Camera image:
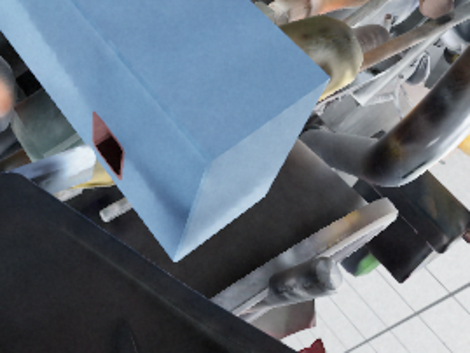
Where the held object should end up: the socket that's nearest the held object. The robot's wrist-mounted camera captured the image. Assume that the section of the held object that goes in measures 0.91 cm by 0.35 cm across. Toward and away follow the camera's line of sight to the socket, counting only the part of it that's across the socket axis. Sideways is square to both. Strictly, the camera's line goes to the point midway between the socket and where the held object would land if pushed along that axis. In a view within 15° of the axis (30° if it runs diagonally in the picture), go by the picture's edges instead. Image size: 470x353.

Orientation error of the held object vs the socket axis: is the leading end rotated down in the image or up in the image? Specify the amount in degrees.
Down, 12.6°

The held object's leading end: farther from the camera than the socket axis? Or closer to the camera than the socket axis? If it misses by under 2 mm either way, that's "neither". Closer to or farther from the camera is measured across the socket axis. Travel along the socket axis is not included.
Closer

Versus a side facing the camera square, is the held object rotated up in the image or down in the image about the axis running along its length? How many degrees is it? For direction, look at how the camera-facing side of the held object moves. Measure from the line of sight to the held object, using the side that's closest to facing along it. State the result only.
Up, 27.6°

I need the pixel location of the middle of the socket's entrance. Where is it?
x=107, y=146

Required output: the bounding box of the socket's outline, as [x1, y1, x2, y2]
[93, 113, 122, 178]

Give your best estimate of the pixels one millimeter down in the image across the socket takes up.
5.0

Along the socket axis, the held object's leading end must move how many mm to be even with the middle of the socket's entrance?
6.7 mm

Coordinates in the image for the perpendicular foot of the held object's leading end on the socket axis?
x=80, y=164

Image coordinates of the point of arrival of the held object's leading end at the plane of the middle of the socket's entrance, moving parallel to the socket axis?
x=117, y=143
